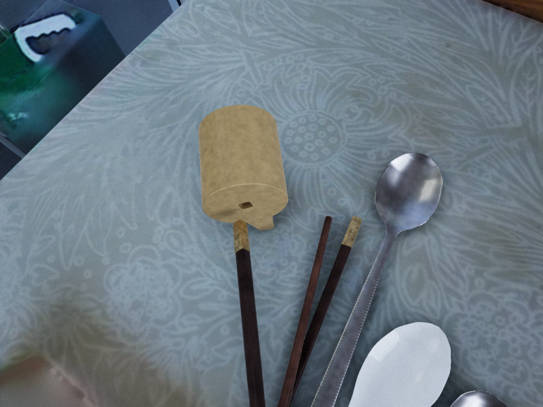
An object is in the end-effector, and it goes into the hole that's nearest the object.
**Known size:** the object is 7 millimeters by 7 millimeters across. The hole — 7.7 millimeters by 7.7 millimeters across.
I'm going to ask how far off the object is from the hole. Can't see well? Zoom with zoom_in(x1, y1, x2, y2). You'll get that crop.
zoom_in(190, 180, 290, 280)
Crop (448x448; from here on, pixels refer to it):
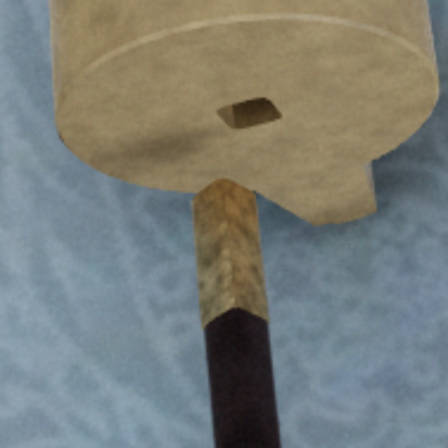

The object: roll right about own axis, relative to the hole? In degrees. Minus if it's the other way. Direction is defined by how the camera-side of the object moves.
-24

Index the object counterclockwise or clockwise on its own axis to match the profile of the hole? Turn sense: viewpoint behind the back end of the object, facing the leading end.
clockwise

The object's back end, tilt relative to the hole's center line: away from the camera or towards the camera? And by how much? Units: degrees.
towards, 15°

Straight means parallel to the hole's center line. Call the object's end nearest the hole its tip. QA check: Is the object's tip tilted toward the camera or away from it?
The tip is tilted 15° away from the camera.

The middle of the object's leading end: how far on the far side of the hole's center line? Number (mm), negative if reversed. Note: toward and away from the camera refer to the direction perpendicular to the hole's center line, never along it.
+3.1

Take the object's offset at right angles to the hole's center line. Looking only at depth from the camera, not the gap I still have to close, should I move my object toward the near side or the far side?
Toward the near side.

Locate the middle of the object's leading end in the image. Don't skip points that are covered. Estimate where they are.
(222, 192)

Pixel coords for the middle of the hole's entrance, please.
(249, 113)

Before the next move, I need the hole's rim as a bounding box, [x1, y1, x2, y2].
[212, 95, 285, 131]

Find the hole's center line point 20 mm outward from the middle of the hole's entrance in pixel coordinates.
(263, 249)

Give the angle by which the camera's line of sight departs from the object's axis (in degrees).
51°

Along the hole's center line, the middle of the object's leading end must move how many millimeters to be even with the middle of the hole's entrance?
9.9 mm

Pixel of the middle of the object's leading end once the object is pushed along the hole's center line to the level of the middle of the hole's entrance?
(216, 127)

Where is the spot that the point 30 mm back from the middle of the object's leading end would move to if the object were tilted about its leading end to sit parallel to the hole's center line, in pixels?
(242, 406)
